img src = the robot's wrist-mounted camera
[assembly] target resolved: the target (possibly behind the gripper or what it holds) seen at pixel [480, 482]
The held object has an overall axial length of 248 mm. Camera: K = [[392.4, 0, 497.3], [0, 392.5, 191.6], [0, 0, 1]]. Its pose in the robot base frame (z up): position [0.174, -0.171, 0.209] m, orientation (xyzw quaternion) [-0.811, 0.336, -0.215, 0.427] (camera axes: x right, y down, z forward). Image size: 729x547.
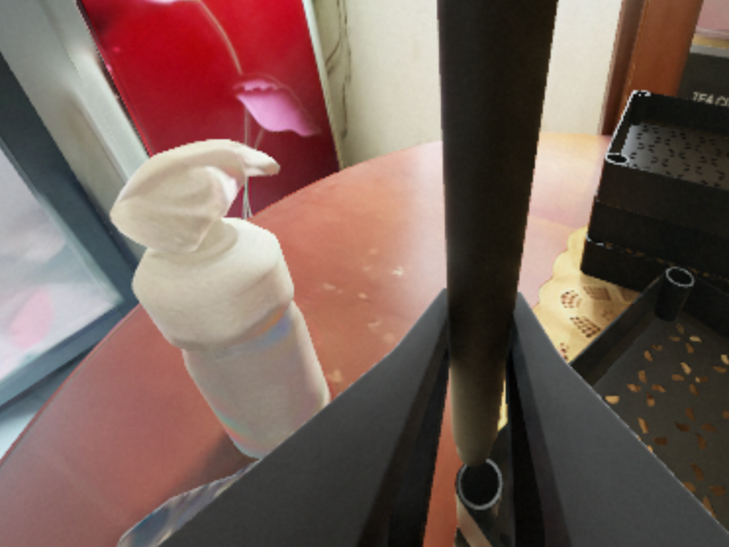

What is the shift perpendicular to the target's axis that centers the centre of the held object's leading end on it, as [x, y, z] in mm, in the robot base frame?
[-4.9, -8.6, 0.0]
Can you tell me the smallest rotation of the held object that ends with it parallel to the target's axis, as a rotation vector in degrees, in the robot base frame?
[-3, 4, 0]
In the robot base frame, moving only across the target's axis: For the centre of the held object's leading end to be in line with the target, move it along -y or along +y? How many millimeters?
-y, 9 mm
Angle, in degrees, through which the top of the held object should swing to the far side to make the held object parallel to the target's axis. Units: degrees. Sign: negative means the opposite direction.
5
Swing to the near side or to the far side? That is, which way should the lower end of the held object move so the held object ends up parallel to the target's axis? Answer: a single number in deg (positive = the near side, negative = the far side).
5
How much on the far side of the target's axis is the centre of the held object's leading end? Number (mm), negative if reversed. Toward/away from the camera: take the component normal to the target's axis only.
9
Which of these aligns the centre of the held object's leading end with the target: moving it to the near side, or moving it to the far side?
near side
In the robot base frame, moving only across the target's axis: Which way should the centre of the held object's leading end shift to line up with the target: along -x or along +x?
-x
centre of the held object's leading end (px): [473, 447]
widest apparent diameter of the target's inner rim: 42 px
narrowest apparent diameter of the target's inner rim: 36 px
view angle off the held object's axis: 19 degrees
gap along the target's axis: 6 mm
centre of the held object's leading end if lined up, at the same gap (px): [480, 475]
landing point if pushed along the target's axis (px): [473, 454]
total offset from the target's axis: 10 mm
